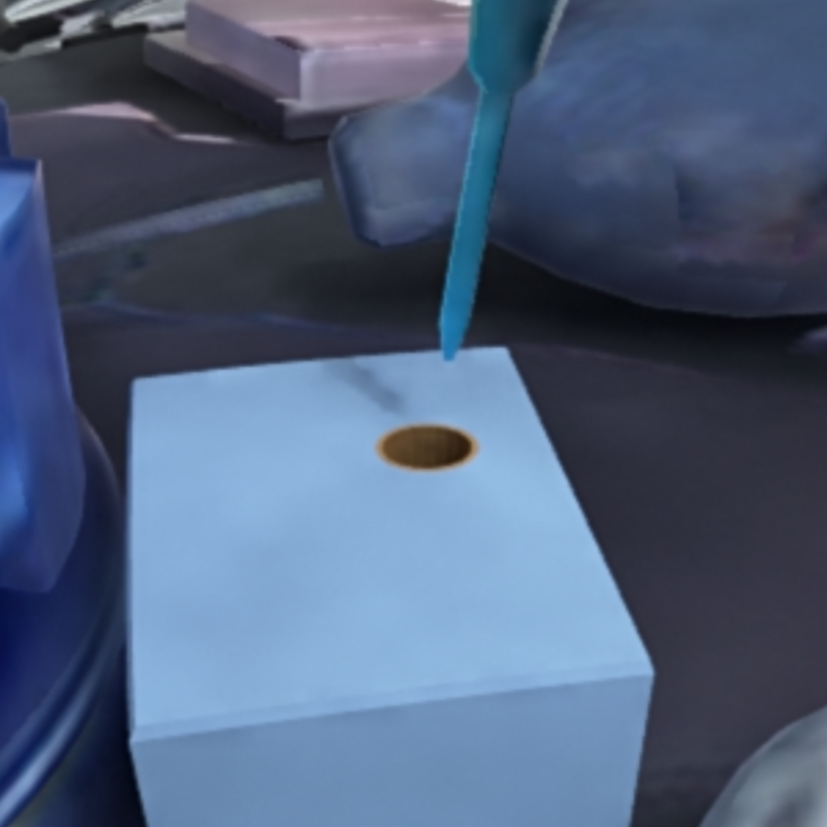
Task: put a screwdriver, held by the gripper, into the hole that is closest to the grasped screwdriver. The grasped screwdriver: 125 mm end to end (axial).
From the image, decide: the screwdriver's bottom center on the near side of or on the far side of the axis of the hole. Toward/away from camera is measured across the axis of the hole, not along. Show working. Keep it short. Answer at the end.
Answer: Bottom at x=448, y=359, hole at x=427, y=446
Gap along the axis ≈ 5.4 mm
Pushed straight in, it lands at x=444, y=432
Its miss has a component of 14.4 px to the far side
Scale that way ≈ 7.99 px/mm
Offset = 14.4 / 7.99 = 1.8 mm
So: Far side

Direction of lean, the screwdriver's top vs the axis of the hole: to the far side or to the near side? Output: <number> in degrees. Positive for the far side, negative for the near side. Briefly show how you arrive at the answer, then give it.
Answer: If it were straight, the screwdriver would be seen about 62° from end-on
It's seen about 65° from end-on
Its top leans 65 - 62 = 3° to the far side, so its bottom points to the near side
So: 3

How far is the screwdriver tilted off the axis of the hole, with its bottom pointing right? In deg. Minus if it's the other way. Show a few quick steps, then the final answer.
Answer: Bottom at x=448, y=359
20 mm back along its center line: x=505, y=51
If it were straight, that would be at x=470, y=51
The difference has a component of 35.5 px right
At about 17.99 px/mm, that's 35.5 / 17.99 = 2.0 mm
Its top leans asin(2.0 / 20) = 6° that way, so its bottom points left
So: -6
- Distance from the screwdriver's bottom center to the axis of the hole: 2.1 mm
